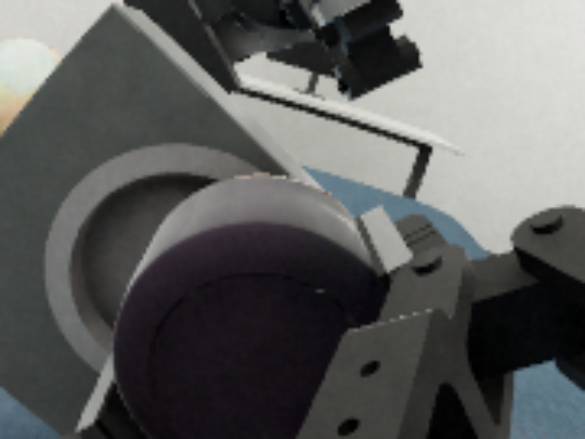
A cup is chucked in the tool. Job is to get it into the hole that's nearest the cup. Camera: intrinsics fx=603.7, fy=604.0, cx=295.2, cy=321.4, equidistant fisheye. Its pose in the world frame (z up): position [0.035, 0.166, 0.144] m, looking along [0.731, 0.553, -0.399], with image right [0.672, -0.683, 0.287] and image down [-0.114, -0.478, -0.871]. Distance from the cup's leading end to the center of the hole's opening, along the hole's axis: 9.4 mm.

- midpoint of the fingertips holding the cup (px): (262, 317)
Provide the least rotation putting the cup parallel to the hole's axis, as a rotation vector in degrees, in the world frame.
[0, 0, 0]
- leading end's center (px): (262, 288)
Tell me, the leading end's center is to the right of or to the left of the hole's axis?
right
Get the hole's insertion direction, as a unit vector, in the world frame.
[0.69, 0.72, 0.00]
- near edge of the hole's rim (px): (201, 174)
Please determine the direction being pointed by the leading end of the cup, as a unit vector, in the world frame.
[0.69, 0.73, 0.01]
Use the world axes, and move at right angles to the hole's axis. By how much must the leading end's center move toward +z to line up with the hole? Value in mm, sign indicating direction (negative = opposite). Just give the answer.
-8.7
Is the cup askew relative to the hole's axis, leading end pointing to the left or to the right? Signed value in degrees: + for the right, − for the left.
0
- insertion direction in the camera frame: [-0.03, -0.43, 0.90]
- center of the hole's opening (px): (178, 284)
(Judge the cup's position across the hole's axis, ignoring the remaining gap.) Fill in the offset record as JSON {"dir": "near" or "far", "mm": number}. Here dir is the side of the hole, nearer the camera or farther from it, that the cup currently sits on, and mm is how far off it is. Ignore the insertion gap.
{"dir": "near", "mm": 8.0}
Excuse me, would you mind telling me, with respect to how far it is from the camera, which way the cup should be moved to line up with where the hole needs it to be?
Farther from the camera
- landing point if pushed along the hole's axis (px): (263, 274)
